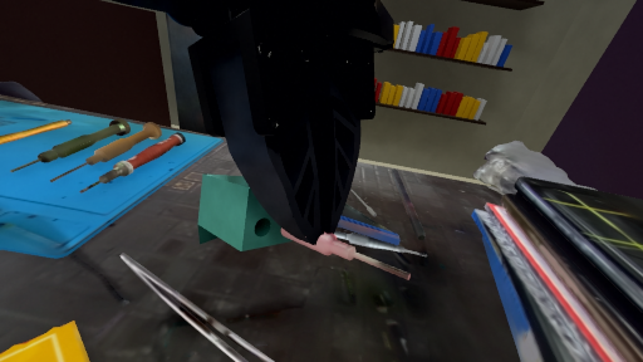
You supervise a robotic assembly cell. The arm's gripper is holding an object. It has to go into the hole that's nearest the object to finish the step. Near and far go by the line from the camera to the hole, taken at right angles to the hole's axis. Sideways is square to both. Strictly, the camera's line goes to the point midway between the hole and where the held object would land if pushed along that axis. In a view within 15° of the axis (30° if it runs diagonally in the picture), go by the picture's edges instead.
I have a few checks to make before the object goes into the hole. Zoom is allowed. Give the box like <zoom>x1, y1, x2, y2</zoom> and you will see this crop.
<zoom>210, 140, 340, 270</zoom>
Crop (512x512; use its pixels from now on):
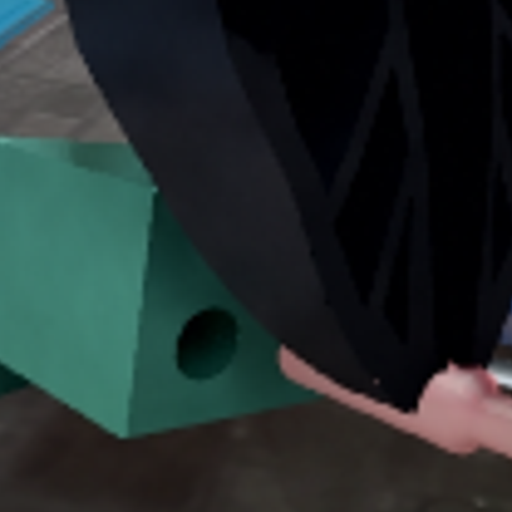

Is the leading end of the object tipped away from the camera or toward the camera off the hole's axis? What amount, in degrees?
Toward, 1.6 degrees

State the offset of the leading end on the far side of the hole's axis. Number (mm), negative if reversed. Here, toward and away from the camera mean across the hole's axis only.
+1.5
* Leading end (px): [307, 345]
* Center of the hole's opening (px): [207, 344]
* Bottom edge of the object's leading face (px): [292, 380]
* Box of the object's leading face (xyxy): [279, 309, 334, 381]
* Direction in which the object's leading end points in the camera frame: [-0.76, -0.15, 0.63]
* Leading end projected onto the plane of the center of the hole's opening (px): [231, 313]
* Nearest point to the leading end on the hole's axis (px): [283, 379]
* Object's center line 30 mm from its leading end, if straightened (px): [477, 415]
